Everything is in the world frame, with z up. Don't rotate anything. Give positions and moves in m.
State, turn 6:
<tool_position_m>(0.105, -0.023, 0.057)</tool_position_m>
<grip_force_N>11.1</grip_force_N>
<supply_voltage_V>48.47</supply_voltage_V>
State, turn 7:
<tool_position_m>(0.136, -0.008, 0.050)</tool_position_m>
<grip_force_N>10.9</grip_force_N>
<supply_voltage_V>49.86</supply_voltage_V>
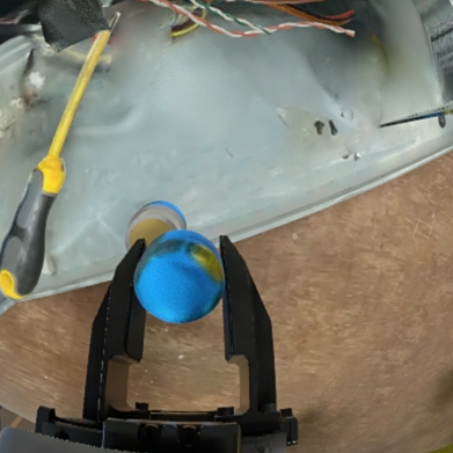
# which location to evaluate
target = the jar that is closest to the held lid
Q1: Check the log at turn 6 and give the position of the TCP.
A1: (0.105, -0.023, 0.057)
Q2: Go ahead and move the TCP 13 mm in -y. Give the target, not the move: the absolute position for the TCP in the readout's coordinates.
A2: (0.136, -0.021, 0.050)
